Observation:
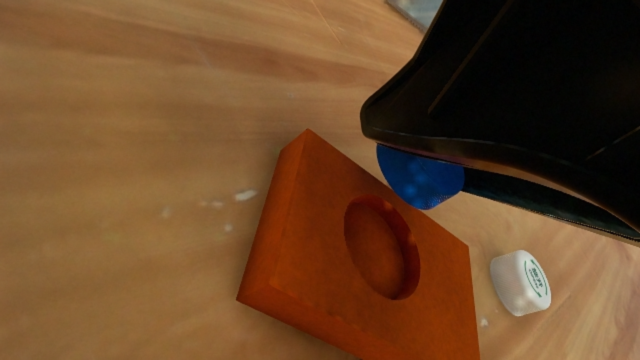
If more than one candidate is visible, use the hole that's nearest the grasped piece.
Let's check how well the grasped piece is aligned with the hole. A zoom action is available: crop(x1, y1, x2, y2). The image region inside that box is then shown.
crop(220, 20, 550, 350)
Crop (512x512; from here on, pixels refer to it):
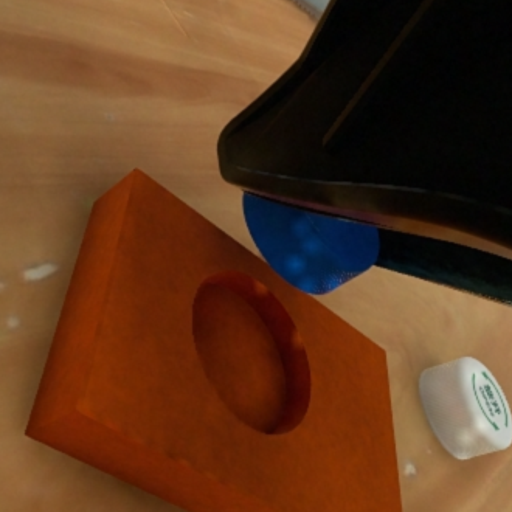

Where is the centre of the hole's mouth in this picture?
[255, 348]

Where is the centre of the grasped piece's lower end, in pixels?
[293, 232]

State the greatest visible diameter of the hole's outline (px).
176 px

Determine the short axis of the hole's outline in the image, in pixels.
102 px

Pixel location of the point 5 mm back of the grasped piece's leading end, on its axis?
[310, 221]

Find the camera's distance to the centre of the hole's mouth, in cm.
13.8 cm

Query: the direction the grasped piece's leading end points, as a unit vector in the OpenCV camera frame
[-0.59, 0.46, 0.66]

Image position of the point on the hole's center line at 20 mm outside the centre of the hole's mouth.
[332, 313]

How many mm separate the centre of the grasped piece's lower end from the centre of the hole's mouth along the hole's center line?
12 mm

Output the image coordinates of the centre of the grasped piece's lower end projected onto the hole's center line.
[301, 327]

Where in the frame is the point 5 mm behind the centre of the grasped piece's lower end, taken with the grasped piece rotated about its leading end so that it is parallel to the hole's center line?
[311, 222]

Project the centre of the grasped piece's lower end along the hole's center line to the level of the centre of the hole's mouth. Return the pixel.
[251, 256]

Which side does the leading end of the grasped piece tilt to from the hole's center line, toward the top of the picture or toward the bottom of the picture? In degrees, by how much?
down, 3°

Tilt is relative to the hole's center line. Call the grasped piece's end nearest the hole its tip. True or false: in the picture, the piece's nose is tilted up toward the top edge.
False

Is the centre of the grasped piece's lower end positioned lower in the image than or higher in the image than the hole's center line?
higher

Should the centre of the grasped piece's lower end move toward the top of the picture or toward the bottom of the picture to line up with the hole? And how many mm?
down, 18 mm

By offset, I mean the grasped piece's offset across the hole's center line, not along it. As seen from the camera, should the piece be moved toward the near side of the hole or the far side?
near

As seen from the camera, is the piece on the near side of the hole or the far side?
far

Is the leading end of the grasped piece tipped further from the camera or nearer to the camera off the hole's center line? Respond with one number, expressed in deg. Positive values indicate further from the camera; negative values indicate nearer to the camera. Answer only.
+3
